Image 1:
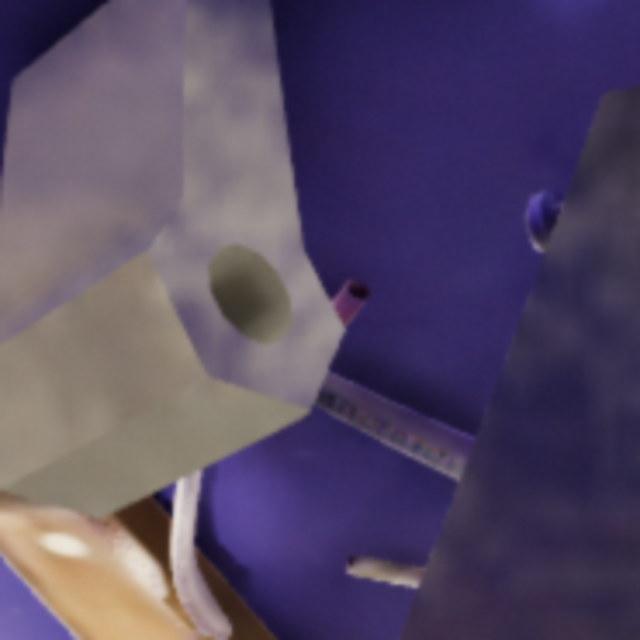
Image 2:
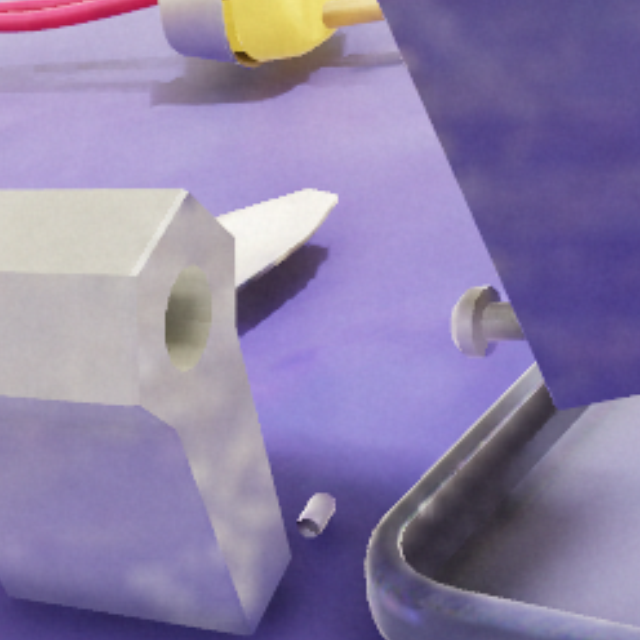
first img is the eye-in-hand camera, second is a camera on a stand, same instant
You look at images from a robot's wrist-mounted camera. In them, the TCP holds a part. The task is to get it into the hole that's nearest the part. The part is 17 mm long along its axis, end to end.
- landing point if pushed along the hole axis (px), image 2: (151, 309)
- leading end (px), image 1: (538, 229)
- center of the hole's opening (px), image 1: (251, 293)
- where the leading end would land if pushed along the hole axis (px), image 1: (301, 365)
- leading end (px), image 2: (462, 322)

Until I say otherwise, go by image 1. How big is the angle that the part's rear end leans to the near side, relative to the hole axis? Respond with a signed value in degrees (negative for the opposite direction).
+1
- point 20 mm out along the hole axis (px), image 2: (416, 328)
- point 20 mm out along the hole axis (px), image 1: (425, 185)

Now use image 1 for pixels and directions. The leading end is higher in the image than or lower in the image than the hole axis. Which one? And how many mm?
7 mm lower

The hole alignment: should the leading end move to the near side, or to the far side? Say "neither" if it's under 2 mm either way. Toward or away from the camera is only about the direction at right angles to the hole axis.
neither

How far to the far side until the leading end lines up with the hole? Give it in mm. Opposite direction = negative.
-1
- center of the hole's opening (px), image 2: (188, 318)
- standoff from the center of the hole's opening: 26 mm

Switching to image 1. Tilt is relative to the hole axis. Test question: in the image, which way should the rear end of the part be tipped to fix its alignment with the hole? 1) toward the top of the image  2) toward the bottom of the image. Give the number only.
1

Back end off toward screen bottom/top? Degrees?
Toward screen bottom, 10°
